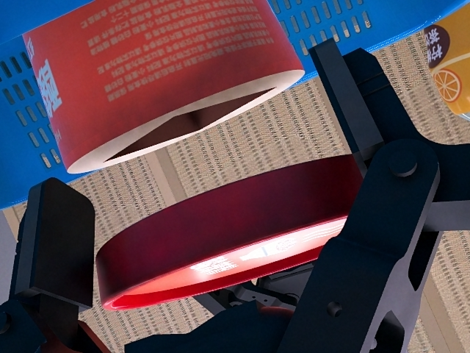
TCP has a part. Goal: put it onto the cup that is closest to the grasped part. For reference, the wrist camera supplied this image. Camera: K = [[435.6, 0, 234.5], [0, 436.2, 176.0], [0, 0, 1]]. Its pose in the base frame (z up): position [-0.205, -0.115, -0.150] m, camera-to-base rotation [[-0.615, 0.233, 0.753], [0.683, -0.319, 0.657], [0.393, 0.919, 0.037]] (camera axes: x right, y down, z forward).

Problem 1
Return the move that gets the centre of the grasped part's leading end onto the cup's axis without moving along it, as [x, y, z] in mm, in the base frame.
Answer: [29.7, 12.5, 0.0]

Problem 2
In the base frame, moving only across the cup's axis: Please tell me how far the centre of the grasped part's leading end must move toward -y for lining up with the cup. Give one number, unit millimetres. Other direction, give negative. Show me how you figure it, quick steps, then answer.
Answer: Move to the right ≈ -9.3 mm, along [-0.64, 0.77, 0.00]
Move further from the camera ≈ 30.8 mm, along [0.77, 0.64, 0.00]
y: -9.3 × 0.77 + 30.8 × 0.64 = 12.6 mm
=> -12.6

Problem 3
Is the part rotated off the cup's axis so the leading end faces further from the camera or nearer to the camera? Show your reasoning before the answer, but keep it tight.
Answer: If it were straight, the part would be seen about 99° from end-on
It's seen about 79° from end-on
Its tail end leans 99 - 79 = 20° nearer to the camera, so its leading end points further from the camera
=> further

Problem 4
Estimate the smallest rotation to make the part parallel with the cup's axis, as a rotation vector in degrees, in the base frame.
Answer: [-17, 11, 0]

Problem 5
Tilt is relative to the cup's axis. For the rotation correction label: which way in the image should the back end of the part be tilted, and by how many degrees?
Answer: Right, 6°

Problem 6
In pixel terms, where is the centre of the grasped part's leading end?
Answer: [255, 220]

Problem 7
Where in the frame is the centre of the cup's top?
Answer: [189, 124]

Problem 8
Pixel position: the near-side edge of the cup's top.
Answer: [178, 108]

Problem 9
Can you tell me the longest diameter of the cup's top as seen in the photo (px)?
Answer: 257 px

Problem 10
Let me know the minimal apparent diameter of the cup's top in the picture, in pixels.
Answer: 30 px

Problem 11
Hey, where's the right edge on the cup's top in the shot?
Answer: [303, 76]

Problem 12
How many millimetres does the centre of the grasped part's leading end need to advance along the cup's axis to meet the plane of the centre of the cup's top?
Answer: 46.1 mm

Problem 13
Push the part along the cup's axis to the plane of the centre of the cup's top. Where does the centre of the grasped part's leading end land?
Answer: [207, 107]

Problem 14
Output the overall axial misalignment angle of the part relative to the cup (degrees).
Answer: 20°
